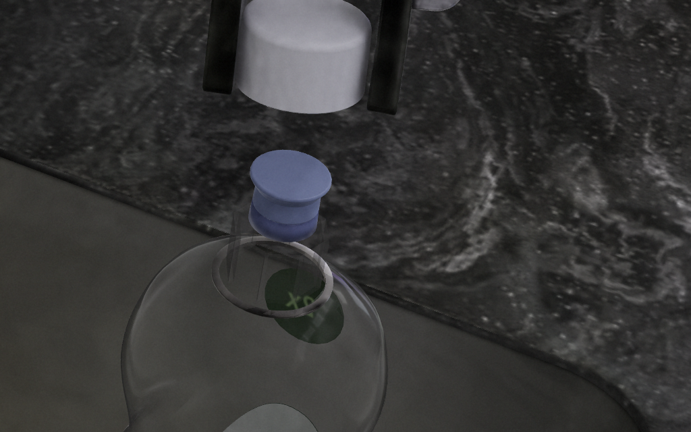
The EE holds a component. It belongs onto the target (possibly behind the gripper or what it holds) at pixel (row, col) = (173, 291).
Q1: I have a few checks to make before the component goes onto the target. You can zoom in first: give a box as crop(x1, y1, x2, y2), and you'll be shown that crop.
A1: crop(120, 0, 430, 310)
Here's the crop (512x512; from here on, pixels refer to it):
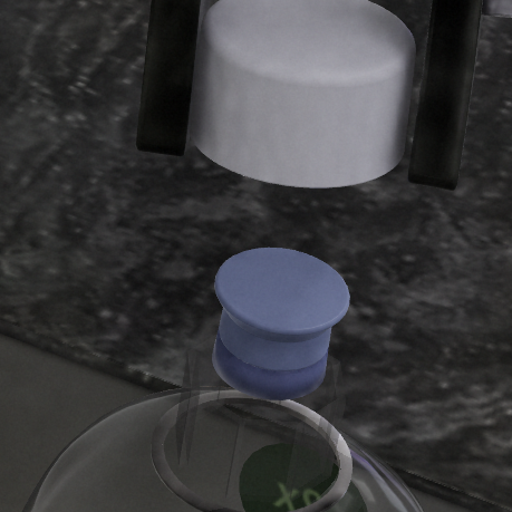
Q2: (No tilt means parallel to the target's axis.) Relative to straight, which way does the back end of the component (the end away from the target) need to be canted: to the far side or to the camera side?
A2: Camera side
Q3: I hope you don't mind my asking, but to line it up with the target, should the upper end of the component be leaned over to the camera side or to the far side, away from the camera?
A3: Camera side
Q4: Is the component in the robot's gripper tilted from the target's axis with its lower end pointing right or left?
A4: right
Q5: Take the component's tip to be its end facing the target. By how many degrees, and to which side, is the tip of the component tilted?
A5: 3° to the right
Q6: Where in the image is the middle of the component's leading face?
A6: (296, 137)
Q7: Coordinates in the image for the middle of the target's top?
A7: (282, 287)
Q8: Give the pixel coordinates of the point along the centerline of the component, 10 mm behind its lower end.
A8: (303, 76)
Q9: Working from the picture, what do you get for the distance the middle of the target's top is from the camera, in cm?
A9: 52.9 cm
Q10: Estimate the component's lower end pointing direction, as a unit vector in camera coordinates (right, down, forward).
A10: [-0.12, 0.86, 0.50]
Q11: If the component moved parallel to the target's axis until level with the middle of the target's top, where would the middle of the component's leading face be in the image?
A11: (269, 284)
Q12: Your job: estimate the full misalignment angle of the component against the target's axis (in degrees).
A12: 8
